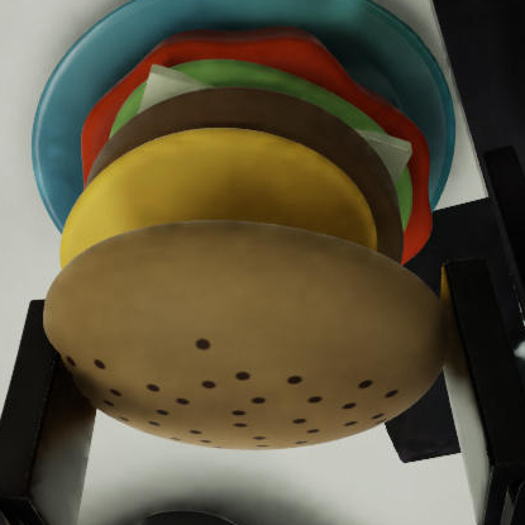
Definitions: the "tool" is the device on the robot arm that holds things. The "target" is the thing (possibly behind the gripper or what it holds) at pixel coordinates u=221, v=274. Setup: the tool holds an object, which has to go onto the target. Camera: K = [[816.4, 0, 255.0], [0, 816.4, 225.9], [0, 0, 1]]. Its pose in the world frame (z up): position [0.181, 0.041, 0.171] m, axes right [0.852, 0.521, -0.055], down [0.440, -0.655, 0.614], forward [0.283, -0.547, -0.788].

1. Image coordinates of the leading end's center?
(249, 307)
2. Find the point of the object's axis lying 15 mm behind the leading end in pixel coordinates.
(243, 389)
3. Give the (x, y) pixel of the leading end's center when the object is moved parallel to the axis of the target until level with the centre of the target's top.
(255, 240)
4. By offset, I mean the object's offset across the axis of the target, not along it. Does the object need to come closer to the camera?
No.
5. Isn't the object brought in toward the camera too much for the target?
Yes
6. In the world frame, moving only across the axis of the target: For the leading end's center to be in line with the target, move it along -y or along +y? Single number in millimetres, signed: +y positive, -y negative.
-11.3
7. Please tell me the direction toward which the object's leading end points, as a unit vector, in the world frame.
[-0.17, 0.31, -0.94]
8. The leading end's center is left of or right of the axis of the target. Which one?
right
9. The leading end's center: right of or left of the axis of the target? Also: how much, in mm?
5.9 mm right
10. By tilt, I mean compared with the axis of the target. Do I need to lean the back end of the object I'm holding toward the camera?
Yes.
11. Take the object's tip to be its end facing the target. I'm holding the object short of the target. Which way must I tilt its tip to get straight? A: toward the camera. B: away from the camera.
B
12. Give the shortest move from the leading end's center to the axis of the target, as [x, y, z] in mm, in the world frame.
[-1.2, -11.3, 0.0]
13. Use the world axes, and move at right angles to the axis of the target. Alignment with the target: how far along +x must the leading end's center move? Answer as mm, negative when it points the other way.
-1.2
